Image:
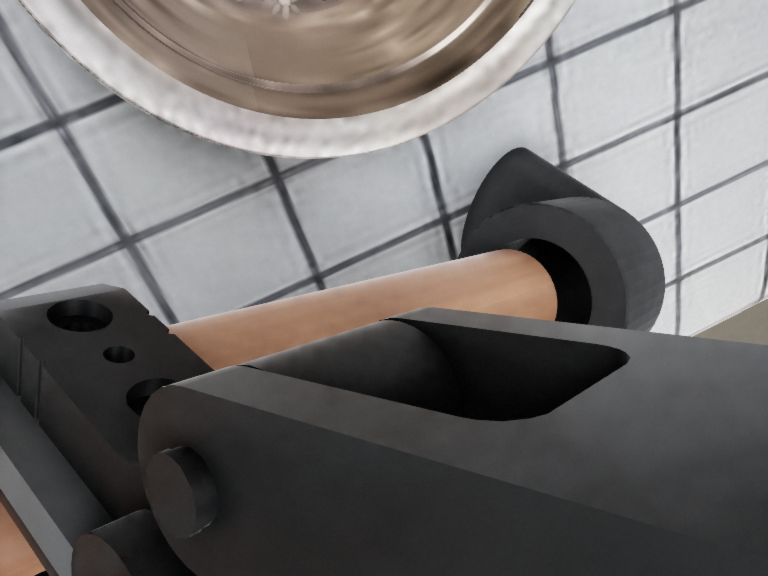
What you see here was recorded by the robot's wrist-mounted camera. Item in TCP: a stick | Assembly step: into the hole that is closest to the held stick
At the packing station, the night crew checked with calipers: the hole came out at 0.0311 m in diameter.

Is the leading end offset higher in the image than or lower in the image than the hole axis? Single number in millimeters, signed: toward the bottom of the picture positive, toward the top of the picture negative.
-1.8

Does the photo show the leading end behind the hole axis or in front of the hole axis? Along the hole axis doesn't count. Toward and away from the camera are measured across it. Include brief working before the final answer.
Leading end at [513, 298], hole at [532, 298]
Gap along the axis ≈ 1.3 mm
Pushed straight in, it lands at [516, 297]
Its miss has a component of 15.2 px away from the viewer
Scale that way ≈ 3.46 px/mm
Offset = 15.2 / 3.46 = 4.4 mm
Answer: behind
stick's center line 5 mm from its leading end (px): [503, 301]
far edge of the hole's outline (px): [484, 316]
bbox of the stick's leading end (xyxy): [471, 249, 559, 347]
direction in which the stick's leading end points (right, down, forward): [0.65, -0.16, 0.74]
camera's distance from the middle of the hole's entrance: 17.9 cm
